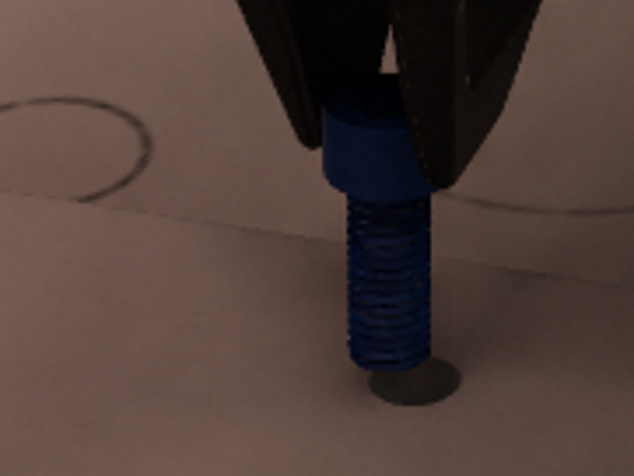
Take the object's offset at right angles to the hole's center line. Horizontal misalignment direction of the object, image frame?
left

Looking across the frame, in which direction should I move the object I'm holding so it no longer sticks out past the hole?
To the right.

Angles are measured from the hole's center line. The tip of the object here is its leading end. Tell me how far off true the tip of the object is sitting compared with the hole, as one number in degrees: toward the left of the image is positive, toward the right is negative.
3°

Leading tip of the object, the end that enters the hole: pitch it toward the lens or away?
Away

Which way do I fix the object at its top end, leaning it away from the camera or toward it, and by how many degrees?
Toward the camera, 4°

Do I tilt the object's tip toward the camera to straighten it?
No.
